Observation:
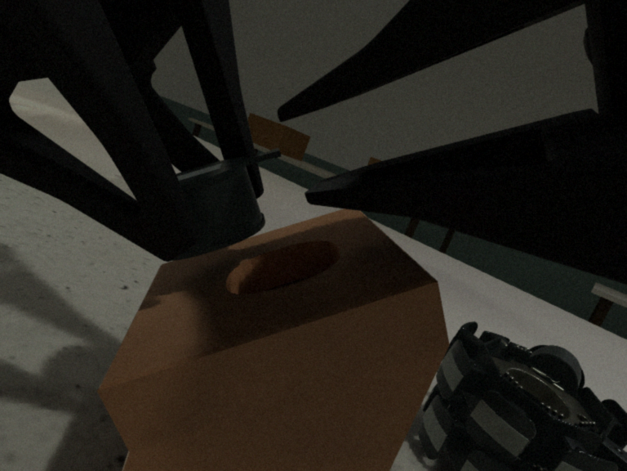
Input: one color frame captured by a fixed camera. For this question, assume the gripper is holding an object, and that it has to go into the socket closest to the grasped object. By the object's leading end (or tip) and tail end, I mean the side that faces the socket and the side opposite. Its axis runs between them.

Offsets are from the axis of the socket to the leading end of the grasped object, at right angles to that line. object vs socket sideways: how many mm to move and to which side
16.4 mm, right
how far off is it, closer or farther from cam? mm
farther, 16.6 mm
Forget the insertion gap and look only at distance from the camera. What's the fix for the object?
Move it toward the camera.
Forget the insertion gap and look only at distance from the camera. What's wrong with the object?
Too far from the camera.
